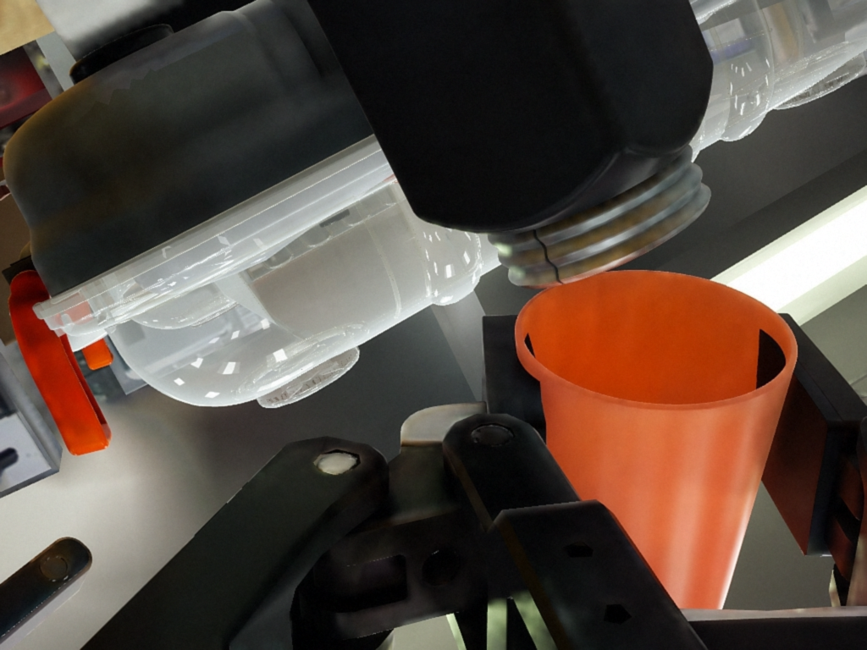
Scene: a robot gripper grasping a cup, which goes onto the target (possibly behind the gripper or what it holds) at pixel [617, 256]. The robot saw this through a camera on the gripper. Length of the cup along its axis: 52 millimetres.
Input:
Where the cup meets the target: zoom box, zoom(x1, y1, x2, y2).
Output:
zoom(387, 110, 867, 590)
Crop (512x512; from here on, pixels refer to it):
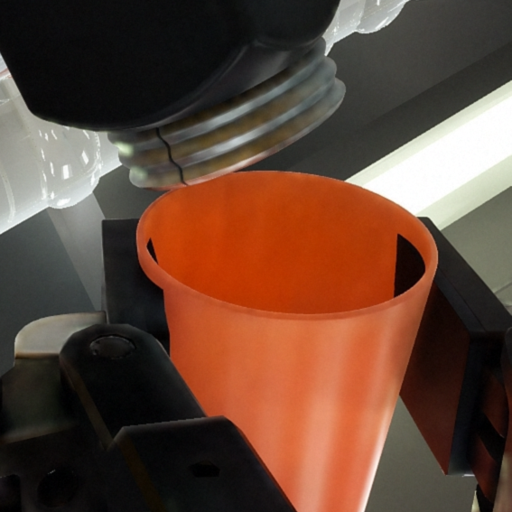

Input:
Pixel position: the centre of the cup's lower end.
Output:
(284, 232)

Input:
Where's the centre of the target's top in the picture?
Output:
(245, 156)

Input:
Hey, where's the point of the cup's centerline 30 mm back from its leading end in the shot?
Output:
(269, 407)

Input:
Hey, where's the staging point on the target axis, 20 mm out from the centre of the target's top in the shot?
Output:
(302, 284)

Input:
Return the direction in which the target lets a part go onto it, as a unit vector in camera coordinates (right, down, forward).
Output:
[-0.43, -0.87, -0.22]

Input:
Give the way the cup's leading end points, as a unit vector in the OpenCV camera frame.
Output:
[-0.03, -0.88, -0.48]

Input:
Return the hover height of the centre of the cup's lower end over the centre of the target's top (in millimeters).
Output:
12.1 mm

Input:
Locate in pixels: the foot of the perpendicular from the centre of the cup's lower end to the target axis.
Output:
(280, 234)

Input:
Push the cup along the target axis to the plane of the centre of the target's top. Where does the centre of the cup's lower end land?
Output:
(249, 154)

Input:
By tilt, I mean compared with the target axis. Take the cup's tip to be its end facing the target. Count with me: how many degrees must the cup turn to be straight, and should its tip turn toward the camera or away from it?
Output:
13.8 degrees, away from the camera.

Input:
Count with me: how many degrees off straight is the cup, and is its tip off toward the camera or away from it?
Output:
13.8 degrees, toward the camera.
